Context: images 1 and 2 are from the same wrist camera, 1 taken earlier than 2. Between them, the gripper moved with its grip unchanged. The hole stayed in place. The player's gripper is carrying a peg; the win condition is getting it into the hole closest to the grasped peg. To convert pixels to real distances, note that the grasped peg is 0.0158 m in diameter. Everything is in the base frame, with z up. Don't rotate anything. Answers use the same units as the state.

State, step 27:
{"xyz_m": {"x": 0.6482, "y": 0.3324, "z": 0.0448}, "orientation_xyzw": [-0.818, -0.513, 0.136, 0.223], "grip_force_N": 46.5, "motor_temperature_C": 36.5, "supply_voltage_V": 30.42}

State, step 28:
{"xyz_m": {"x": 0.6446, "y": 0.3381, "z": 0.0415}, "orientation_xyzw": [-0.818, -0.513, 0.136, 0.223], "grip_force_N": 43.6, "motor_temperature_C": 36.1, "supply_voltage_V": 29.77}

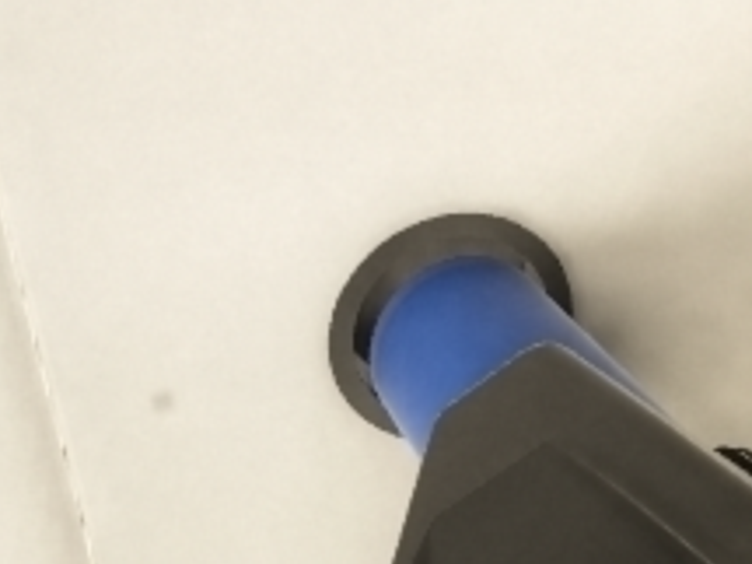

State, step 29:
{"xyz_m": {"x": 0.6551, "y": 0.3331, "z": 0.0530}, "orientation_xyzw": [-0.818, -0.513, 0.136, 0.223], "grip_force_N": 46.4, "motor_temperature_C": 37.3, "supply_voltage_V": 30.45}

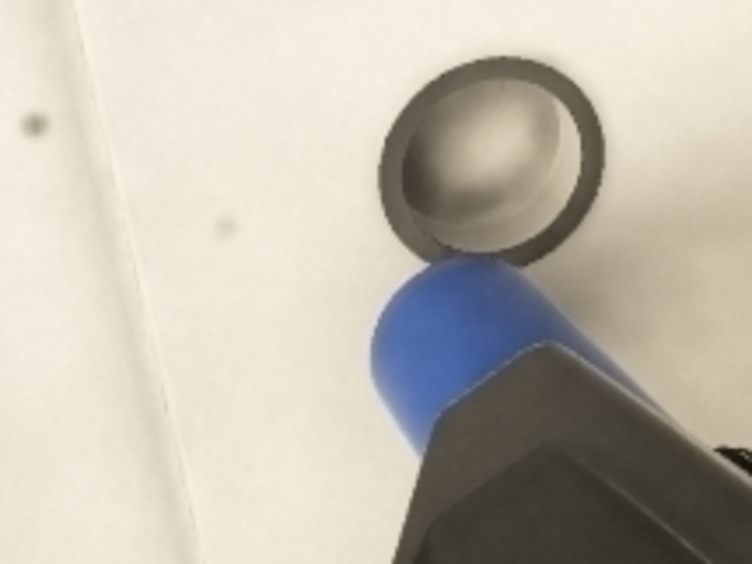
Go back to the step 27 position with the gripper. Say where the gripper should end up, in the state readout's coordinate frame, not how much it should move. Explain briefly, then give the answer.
Now at {"x": 0.6551, "y": 0.3331, "z": 0.0530}
Move by {"x": -0.0069, "y": -0.0007, "z": -0.0082}
x: 0.6551 - 0.0069 = 0.6482
y: 0.3331 - 0.0007 = 0.3324
z: 0.0530 - 0.0082 = 0.0448
Answer: {"x": 0.6482, "y": 0.3324, "z": 0.0448}
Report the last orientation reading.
[-0.818, -0.513, 0.136, 0.223]
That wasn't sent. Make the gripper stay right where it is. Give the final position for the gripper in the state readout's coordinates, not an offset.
{"x": 0.6551, "y": 0.3331, "z": 0.0530}
